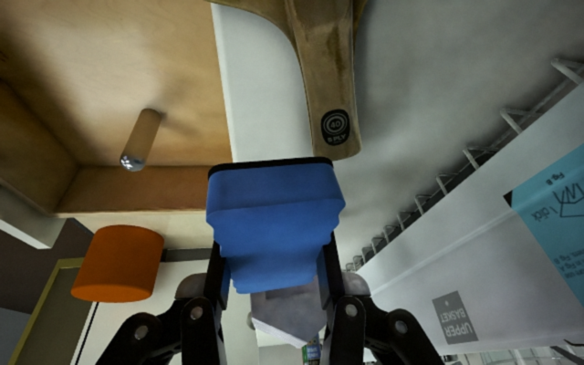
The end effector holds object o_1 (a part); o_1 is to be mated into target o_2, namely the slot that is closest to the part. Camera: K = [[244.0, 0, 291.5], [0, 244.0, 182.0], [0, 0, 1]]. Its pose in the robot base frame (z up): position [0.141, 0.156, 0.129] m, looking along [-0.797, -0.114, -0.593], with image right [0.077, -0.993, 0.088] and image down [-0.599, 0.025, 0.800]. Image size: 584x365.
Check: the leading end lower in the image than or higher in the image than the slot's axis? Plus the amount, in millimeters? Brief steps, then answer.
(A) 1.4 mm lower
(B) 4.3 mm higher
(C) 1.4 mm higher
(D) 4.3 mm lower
Leading end at (274, 273), slot at (296, 280)
Gap along the axis ≈ 30.2 mm
Pushed straight in, it lands at (273, 285)
Its miss has a component of 5.5 px toward the bottom of the picture
Scale that way ≈ 1.27 px/mm
Offset = 5.5 / 1.27 = 4.3 mm
Final answer: D
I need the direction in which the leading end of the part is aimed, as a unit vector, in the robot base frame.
[-1.00, -0.01, 0.03]
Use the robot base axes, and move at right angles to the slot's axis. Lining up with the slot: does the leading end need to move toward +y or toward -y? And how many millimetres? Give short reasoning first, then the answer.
Move to the right ≈ 18.8 mm, along [0.00, -1.00, 0.09]
Move toward the bottom of the picture ≈ -4.3 mm, along [0.00, 0.09, 1.00]
y: 18.8 × -1.0 + -4.3 × 0.09 = -19.2 mm
Final answer: -y, 19.2 mm
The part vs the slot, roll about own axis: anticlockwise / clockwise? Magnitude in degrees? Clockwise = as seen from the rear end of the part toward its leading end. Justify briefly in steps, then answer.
Across its leading end, its midline runs from (241, 278) to (305, 269)
Matched to the slot, that would run from (241, 278) to (305, 269)
So it's rolled about 0°
Final answer: 0°
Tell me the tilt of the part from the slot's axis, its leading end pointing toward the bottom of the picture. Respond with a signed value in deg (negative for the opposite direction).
2
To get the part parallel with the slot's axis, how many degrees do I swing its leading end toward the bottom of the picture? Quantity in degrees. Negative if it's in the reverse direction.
-2
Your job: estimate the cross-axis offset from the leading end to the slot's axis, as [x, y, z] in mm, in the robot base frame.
[0.0, -19.1, -2.6]
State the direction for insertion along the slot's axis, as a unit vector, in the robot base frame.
[-1.00, 0.00, 0.00]
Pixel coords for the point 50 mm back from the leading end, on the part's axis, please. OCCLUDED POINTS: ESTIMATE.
(275, 244)
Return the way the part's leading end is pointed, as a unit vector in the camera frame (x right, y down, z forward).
[-0.06, 0.62, 0.78]
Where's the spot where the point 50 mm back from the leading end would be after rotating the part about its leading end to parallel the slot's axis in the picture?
(276, 246)
